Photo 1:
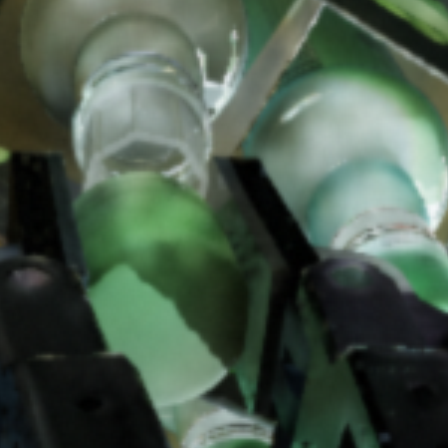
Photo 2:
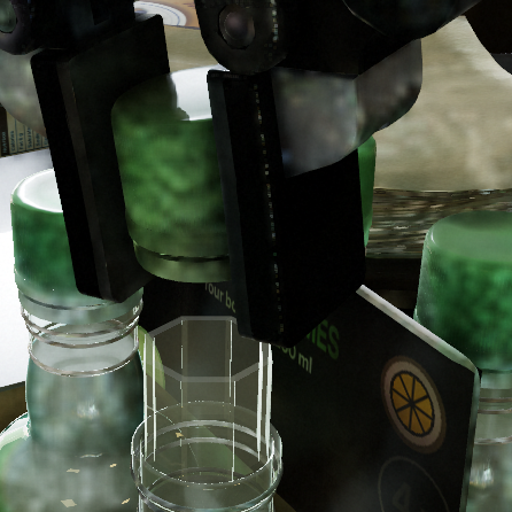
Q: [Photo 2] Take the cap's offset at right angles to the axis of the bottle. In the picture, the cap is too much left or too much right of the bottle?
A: Too much right
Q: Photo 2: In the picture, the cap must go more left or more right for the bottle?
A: More left
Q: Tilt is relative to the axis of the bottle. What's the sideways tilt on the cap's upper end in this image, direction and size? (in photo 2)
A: Left, 8°
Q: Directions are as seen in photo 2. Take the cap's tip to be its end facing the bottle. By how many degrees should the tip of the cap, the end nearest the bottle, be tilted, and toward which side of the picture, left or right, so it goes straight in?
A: 8° to the left
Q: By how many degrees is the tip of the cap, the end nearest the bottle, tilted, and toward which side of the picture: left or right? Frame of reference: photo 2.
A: 8° to the right
